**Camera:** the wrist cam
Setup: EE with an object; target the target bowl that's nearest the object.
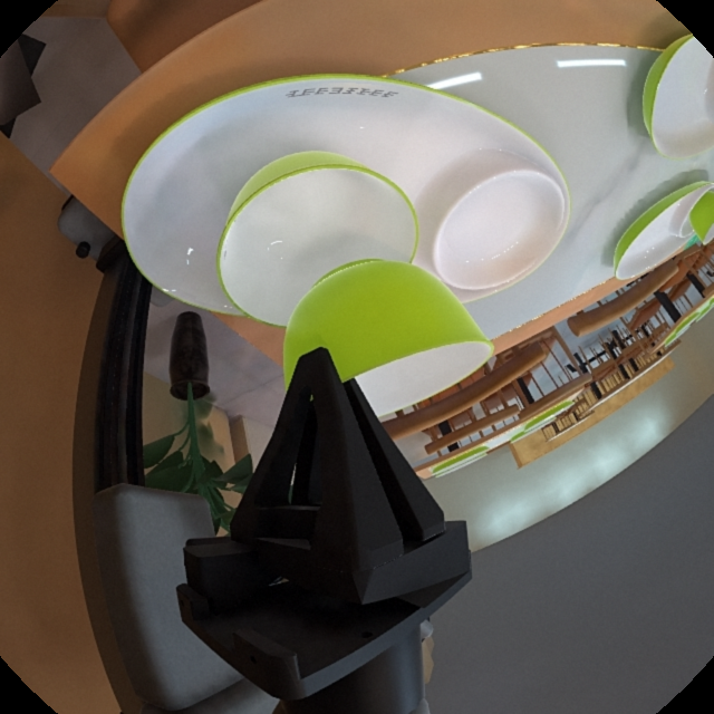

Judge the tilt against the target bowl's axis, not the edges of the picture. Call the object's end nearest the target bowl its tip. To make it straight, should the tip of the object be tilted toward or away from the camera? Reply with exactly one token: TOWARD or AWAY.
AWAY
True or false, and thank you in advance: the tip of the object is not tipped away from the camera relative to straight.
True
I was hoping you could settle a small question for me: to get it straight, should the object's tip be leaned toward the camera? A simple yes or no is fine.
No
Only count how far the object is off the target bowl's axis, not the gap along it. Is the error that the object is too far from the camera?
Yes
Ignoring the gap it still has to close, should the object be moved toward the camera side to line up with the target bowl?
Yes
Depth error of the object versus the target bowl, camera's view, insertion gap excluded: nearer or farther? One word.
farther
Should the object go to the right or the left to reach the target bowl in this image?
The left
